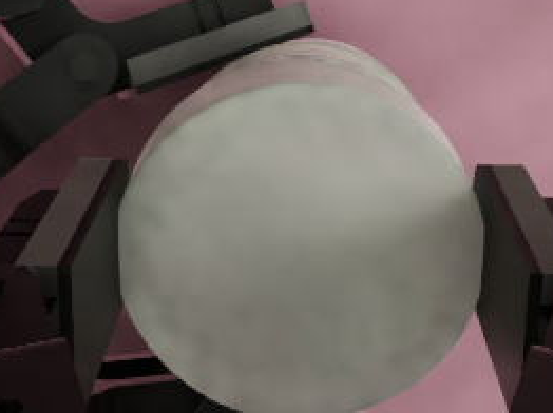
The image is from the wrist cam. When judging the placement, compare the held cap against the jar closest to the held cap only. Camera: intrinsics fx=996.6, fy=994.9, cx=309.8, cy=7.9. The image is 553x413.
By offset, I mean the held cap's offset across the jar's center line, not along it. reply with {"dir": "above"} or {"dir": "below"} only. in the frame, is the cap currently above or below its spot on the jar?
{"dir": "below"}
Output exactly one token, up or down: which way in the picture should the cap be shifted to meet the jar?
up
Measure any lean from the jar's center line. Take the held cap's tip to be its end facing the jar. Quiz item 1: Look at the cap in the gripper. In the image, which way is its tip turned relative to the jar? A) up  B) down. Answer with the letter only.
A
